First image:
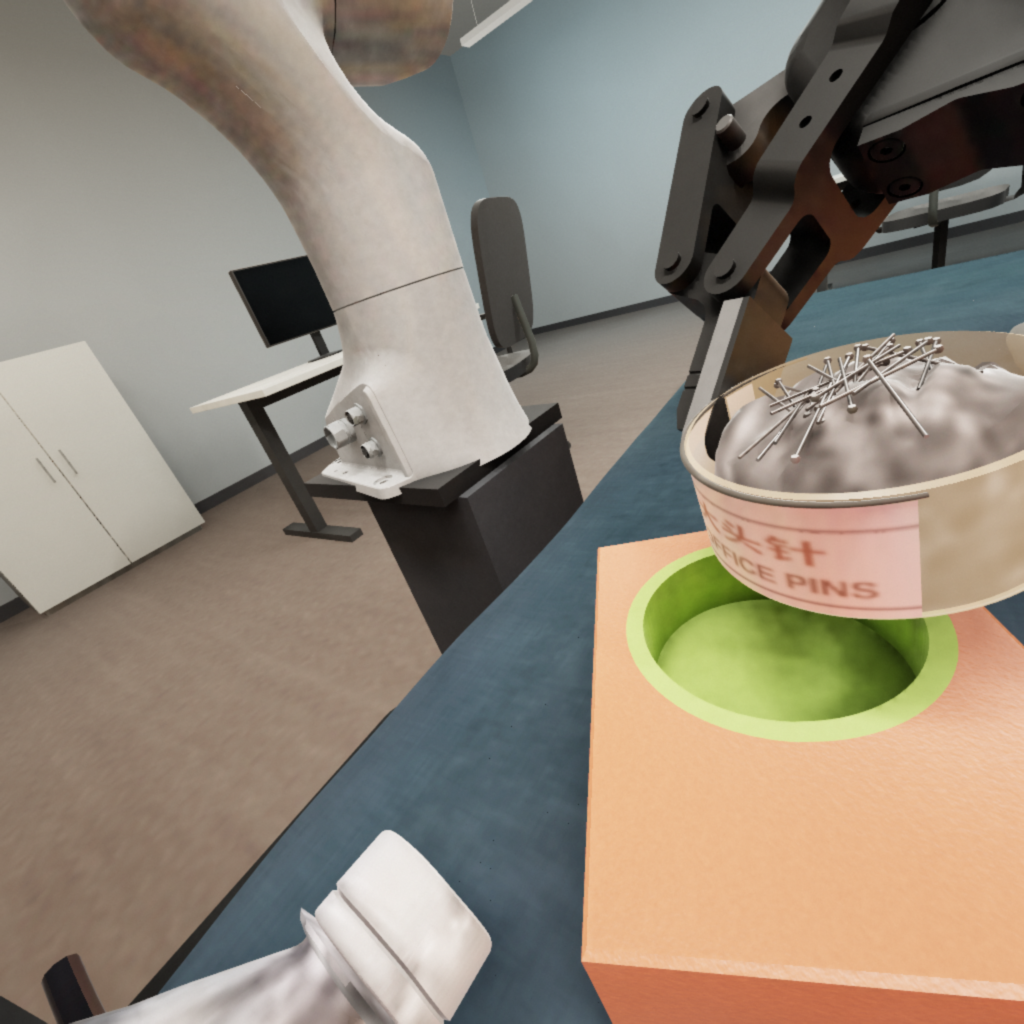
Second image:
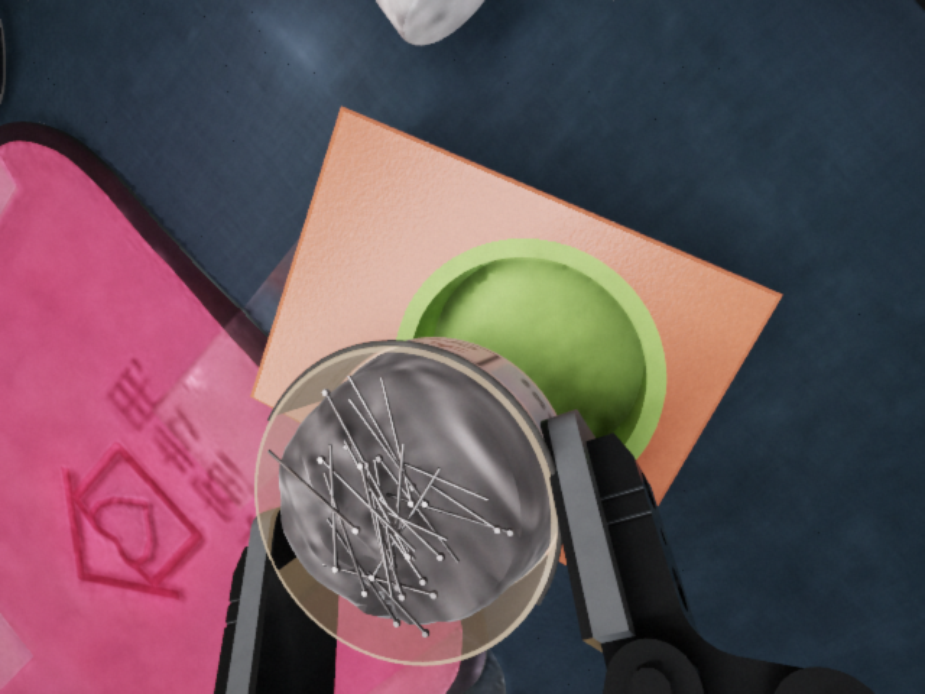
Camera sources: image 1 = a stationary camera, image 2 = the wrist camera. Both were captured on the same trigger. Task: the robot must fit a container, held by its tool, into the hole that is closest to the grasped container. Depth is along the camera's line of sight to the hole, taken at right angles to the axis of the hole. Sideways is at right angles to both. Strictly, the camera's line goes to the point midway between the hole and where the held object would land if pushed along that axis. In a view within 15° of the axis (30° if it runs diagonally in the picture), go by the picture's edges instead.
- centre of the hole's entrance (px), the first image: (768, 616)
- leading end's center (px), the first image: (861, 513)
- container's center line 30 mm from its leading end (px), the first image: (847, 376)
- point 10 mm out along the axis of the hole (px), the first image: (765, 585)
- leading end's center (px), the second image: (438, 469)
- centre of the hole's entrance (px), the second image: (521, 377)
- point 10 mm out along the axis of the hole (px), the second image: (514, 388)
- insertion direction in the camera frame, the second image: [0.26, -0.20, 0.94]
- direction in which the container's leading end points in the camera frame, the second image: [0.28, -0.08, 0.96]
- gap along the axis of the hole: 30.3 mm
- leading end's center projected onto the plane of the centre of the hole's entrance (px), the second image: (472, 424)
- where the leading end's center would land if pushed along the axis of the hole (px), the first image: (860, 626)

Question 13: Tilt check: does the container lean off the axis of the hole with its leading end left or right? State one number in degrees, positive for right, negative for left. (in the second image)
1

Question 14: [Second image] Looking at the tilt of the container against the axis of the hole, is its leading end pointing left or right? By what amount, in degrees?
right, 1°

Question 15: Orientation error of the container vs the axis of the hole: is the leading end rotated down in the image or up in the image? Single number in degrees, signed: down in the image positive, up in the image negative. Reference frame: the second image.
7

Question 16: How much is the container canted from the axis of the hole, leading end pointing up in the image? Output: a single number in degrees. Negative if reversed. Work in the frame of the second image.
-7

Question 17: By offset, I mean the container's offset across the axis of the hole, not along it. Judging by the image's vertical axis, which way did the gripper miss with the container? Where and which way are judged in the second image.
Down

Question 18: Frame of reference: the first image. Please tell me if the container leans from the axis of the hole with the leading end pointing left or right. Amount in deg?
right, 5°

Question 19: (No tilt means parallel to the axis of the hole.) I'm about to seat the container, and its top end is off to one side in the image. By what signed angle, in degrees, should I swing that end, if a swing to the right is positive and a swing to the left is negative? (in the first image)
5°
